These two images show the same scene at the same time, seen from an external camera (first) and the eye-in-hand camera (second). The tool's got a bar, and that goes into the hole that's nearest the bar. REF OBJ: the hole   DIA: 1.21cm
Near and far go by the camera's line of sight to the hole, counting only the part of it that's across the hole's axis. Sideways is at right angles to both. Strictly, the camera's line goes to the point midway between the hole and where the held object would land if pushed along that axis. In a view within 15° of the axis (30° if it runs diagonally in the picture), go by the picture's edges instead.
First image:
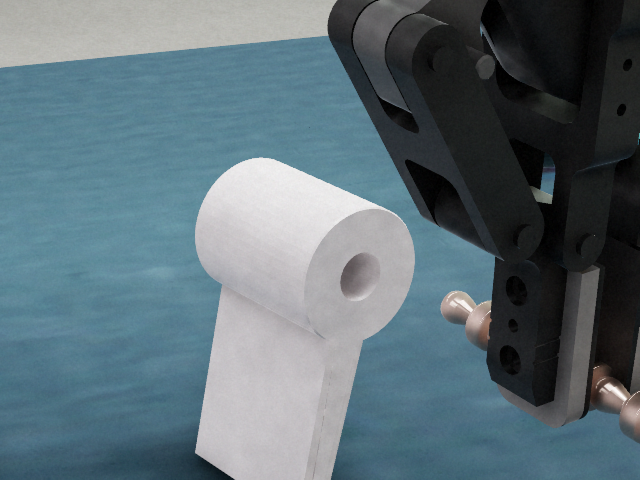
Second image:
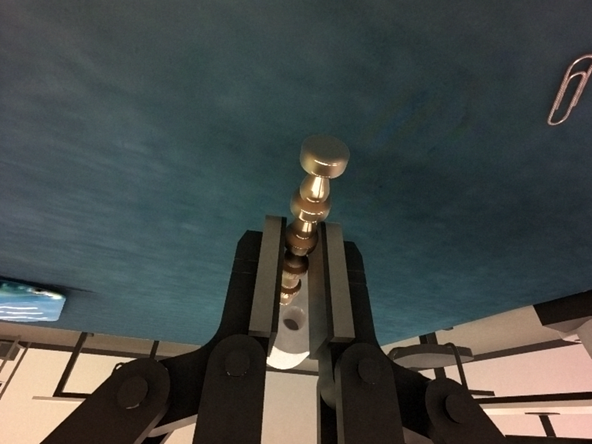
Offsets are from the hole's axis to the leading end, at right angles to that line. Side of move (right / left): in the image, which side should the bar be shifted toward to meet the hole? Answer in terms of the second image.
Right
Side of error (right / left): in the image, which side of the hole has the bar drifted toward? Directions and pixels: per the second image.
Left
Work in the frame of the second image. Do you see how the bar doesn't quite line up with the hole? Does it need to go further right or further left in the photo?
It needs to go further right.
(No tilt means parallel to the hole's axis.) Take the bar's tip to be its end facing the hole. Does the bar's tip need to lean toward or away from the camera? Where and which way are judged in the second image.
It needs to lean away from the camera.
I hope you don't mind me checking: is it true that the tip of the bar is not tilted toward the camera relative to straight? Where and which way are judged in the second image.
No
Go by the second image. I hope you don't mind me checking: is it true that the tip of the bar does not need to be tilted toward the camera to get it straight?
Yes
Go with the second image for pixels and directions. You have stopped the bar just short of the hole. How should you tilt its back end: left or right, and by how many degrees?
Right, 2°
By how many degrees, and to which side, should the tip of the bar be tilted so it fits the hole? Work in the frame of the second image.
2° to the left
